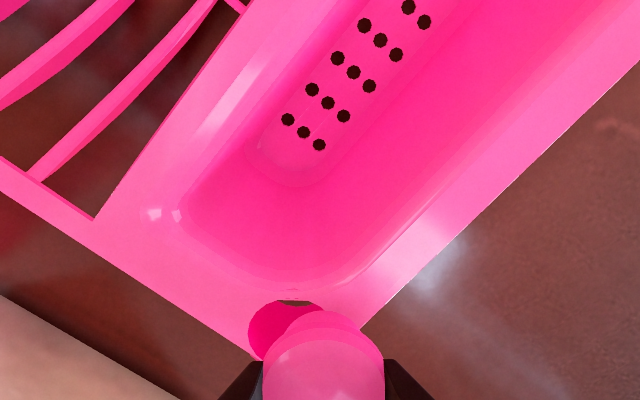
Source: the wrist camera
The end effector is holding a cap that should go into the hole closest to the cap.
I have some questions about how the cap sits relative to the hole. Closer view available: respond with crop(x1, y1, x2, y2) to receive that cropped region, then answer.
crop(160, 140, 420, 400)
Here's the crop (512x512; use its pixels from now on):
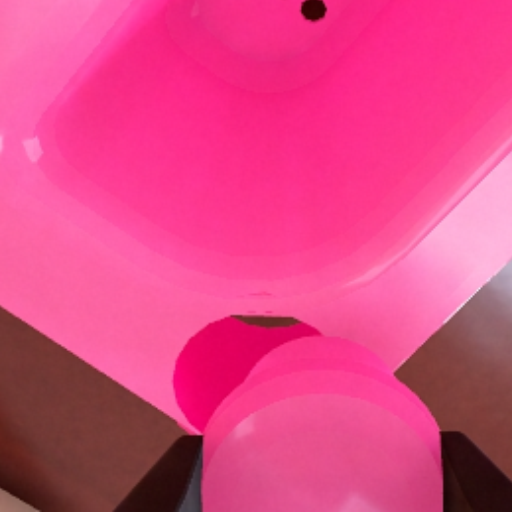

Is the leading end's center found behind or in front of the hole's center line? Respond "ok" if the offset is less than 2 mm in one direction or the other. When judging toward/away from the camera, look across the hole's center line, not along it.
ok

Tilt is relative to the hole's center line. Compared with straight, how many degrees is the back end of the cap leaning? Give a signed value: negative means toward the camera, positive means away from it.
-9.5°

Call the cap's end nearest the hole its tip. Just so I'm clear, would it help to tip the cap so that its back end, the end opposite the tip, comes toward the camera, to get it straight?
No

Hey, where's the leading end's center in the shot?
[321, 413]

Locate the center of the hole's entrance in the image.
[260, 384]

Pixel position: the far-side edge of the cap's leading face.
[317, 488]

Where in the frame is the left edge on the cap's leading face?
[237, 410]

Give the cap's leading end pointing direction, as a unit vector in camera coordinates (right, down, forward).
[0.00, -0.20, 0.98]

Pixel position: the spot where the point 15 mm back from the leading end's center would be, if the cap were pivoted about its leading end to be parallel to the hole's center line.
[322, 497]

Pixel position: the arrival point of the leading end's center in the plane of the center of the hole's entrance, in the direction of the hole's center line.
[320, 386]
